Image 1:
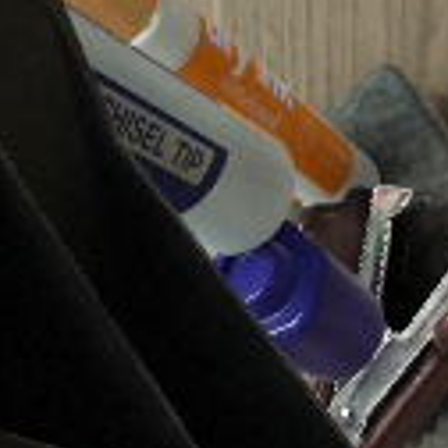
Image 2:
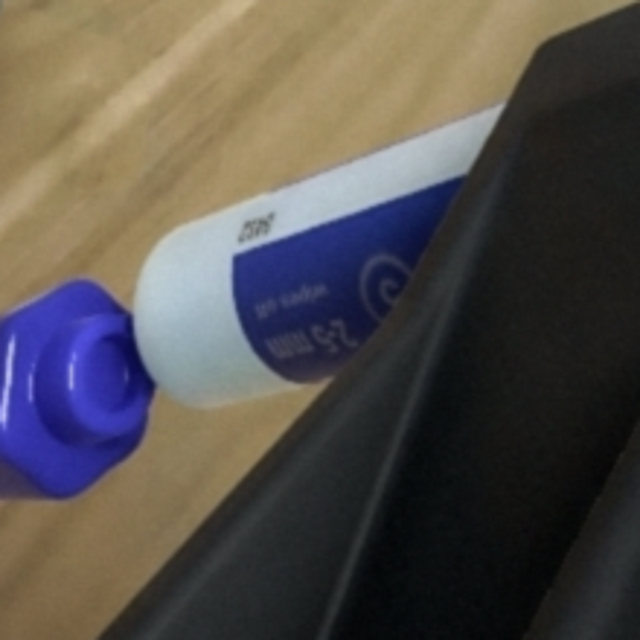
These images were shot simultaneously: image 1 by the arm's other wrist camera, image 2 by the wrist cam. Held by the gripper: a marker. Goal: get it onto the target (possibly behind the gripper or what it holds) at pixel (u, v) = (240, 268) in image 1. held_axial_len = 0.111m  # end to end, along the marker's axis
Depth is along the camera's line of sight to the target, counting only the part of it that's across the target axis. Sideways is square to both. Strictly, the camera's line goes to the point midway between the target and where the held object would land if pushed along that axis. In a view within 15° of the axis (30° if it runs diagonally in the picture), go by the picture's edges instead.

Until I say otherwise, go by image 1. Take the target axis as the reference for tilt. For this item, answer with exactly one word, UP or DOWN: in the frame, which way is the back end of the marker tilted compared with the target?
DOWN
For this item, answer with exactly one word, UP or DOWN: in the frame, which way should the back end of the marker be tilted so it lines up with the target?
UP
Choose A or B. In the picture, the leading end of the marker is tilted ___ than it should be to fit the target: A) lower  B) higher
B
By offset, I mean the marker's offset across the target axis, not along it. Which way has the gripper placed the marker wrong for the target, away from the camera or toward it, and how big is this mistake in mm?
Away from the camera, 4.4 mm.
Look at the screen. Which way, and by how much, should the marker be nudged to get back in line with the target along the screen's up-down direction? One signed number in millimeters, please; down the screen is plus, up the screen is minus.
+8.4 mm
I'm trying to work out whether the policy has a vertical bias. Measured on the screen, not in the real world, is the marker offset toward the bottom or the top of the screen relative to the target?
Top
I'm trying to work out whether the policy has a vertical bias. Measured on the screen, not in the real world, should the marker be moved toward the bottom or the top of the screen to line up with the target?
Bottom
